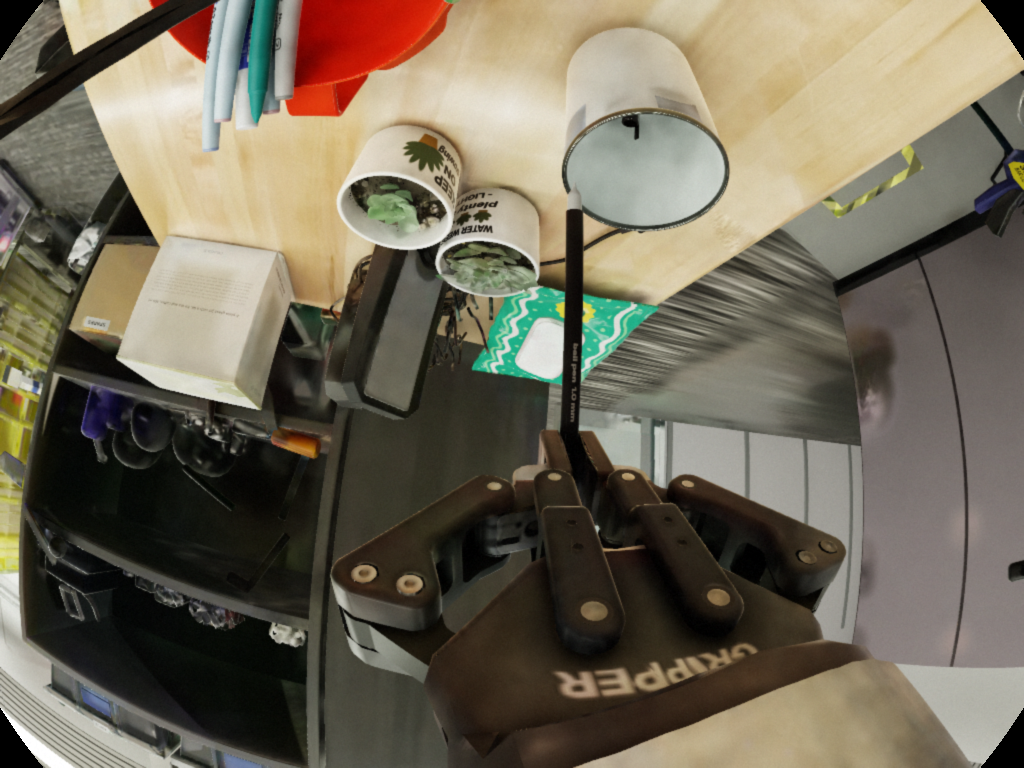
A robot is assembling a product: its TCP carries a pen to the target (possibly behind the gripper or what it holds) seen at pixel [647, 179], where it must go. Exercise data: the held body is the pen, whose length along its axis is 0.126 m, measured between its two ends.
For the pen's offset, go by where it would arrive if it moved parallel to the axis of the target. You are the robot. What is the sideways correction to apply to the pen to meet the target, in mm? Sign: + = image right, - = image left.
+31 mm

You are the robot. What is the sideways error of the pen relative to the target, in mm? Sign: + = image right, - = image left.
-31 mm

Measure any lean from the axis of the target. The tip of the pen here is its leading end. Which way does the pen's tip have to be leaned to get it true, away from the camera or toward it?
Away

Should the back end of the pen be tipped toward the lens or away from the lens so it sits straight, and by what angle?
Toward the lens, 18°
